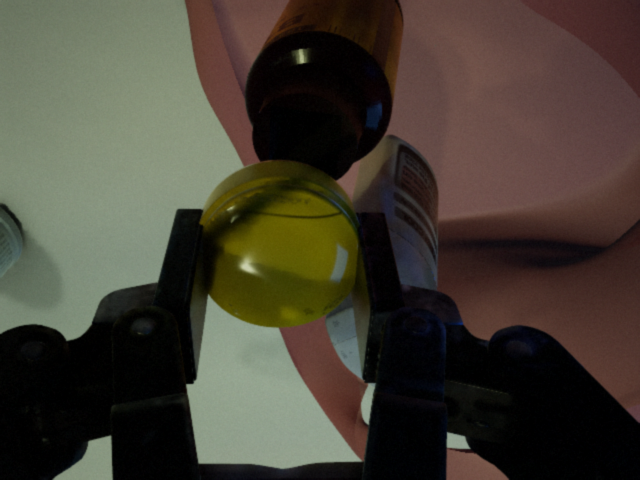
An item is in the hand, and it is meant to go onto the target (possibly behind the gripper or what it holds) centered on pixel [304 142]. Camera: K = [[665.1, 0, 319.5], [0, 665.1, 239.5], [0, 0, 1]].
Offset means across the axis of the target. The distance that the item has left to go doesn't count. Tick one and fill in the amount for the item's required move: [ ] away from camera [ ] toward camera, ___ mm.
Toward camera, 3.6 mm
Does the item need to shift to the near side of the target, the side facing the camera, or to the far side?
near
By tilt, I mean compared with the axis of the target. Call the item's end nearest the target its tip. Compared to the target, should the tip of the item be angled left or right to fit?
Right.
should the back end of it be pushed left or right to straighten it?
left
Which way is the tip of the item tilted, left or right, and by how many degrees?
Left, 10 degrees
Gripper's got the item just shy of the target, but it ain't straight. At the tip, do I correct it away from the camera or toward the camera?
Toward
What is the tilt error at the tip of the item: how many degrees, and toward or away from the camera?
10° away from the camera
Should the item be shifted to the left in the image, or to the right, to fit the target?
It should be shifted to the left.
